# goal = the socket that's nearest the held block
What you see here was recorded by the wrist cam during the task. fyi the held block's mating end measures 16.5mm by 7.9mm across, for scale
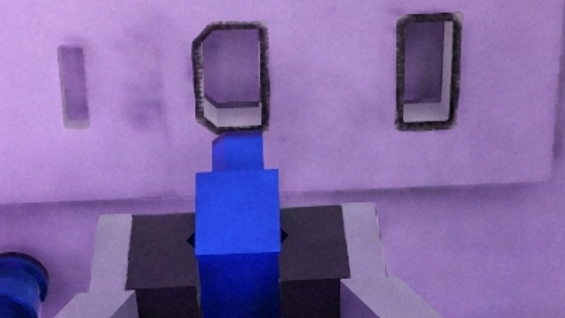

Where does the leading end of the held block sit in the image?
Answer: (238, 166)
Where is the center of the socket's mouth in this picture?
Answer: (231, 79)
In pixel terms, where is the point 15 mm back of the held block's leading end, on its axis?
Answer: (240, 240)
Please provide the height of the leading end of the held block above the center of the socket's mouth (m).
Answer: 0.033
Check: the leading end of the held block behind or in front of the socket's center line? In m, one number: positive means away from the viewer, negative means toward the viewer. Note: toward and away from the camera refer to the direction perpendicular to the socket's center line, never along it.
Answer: 0.000
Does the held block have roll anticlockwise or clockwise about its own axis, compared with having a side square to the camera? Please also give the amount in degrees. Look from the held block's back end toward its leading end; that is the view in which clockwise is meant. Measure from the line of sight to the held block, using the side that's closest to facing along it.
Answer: 1.1 degrees anticlockwise
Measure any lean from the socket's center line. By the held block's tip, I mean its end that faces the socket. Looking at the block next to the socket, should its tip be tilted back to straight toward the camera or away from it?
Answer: Its tip should be tilted back away from the camera.
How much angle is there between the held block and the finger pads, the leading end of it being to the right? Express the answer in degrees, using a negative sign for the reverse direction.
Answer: 0.1
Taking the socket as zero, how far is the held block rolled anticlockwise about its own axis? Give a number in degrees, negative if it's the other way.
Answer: 0.8
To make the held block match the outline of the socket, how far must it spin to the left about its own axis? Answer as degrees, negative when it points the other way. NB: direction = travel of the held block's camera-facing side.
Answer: -0.8
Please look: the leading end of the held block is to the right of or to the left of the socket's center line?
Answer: right
